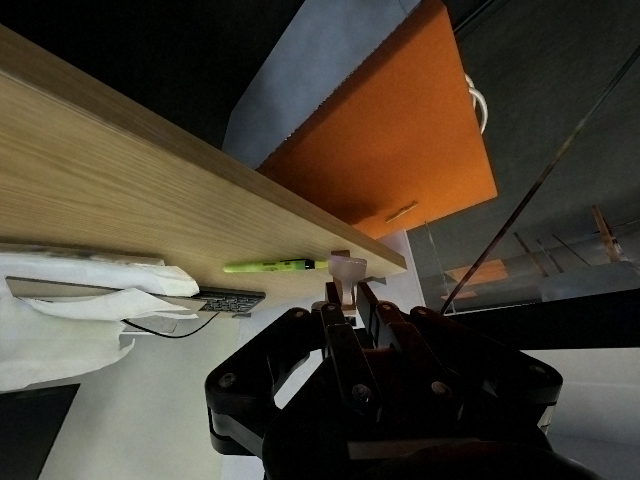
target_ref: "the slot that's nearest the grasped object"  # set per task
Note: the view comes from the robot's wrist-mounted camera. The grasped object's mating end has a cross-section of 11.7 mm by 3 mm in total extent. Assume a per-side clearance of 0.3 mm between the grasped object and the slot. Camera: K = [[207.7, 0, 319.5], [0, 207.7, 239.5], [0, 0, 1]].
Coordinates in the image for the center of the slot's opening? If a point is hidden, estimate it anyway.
[346, 303]

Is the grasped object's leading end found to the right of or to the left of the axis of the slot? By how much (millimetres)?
1 mm right

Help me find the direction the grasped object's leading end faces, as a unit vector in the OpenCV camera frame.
[0.12, 0.43, 0.89]

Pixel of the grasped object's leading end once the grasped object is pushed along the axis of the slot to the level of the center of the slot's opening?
[347, 303]

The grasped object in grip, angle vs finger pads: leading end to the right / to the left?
right

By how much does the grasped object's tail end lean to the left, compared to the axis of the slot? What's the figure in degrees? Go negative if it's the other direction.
0

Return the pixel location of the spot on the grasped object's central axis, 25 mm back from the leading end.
[347, 299]

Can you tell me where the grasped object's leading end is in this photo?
[347, 302]

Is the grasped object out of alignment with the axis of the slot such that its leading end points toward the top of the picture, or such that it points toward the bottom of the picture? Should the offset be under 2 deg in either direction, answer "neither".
neither
